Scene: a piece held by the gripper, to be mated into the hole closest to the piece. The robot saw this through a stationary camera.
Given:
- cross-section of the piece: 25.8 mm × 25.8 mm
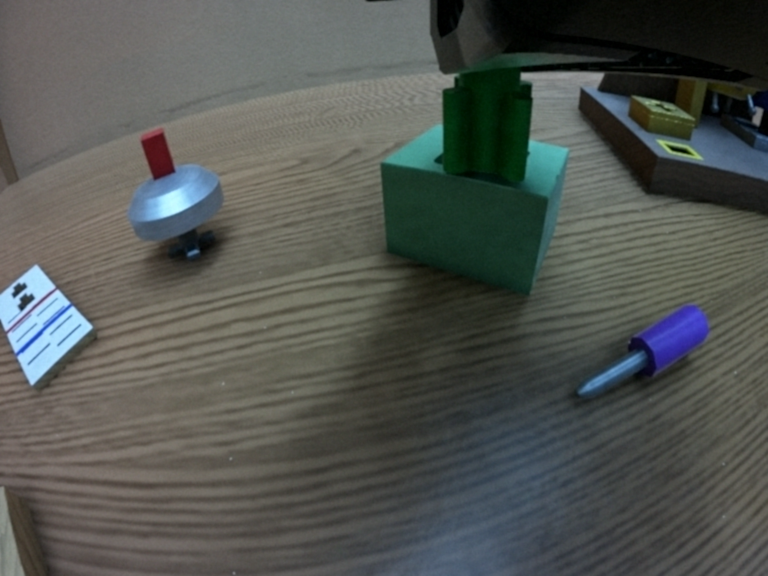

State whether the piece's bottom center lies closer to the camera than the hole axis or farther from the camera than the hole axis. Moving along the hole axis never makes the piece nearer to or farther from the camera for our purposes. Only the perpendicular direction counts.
closer
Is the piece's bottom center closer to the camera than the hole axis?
yes
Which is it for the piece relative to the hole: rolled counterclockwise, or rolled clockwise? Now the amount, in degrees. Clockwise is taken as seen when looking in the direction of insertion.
12° counterclockwise
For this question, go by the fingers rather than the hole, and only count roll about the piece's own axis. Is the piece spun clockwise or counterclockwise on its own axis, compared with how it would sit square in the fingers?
clockwise
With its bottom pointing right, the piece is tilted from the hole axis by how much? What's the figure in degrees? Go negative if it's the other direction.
0
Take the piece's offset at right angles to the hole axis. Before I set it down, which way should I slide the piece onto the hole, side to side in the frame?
Left
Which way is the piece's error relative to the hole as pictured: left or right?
Right
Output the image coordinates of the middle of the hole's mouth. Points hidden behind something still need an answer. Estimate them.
[484, 155]
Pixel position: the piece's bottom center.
[487, 161]
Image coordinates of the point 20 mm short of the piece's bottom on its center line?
[489, 103]
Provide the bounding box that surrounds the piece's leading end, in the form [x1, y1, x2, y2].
[441, 143, 526, 183]
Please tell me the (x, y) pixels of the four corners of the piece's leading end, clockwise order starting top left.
[455, 143], [526, 151], [524, 183], [441, 173]
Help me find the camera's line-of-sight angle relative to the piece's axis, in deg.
66
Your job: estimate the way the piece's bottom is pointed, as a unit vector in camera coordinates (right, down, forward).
[0.07, 0.74, 0.67]
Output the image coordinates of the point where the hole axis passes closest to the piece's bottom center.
[484, 150]
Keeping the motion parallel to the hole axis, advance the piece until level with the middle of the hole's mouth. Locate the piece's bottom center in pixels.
[486, 167]
